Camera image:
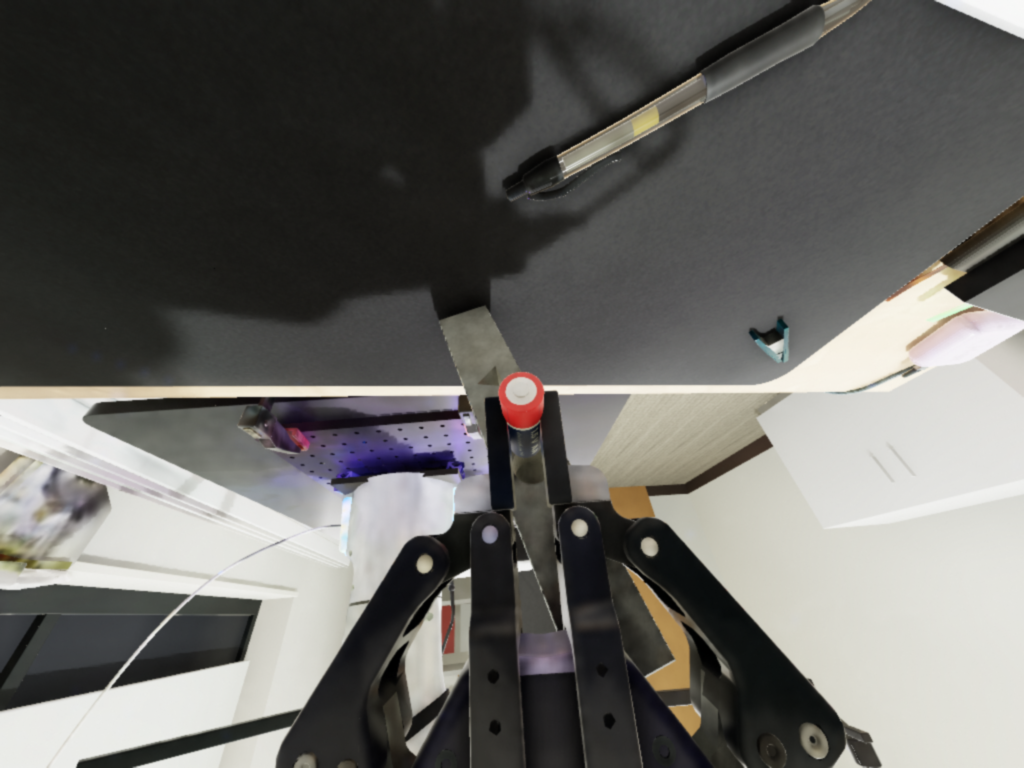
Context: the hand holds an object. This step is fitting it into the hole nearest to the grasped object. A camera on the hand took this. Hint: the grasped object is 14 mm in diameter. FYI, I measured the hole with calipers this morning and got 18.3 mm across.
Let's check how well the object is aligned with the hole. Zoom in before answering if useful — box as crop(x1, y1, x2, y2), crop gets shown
crop(450, 360, 620, 530)
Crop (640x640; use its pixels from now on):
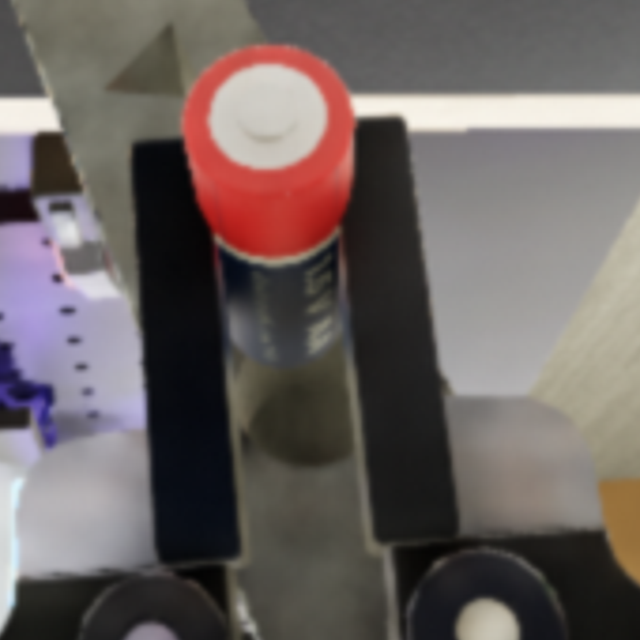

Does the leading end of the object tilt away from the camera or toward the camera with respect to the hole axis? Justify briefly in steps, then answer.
Leading end at [284, 311]
50 mm back along its center line: [267, 112]
If it were straight, that would be at [257, 58]
The difference has a component of 53.2 px toward the camera
At about 9.91 px/mm, that's 53.2 / 9.91 = 5.4 mm
Its back end leans asin(5.4 / 50) = 6° that way, so its leading end points away from the camera
Answer: away

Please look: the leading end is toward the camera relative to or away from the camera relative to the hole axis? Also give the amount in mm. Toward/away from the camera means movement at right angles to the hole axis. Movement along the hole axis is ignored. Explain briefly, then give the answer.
Leading end at [284, 311], hole at [308, 393]
Gap along the axis ≈ 12.6 mm
Pushed straight in, it lands at [288, 353]
Its miss has a component of 40.7 px away from the camera
Scale that way ≈ 7.65 px/mm
Offset = 40.7 / 7.65 = 5.3 mm
Answer: away, 5.3 mm

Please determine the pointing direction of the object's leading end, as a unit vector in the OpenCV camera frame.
[0.06, 0.48, 0.87]
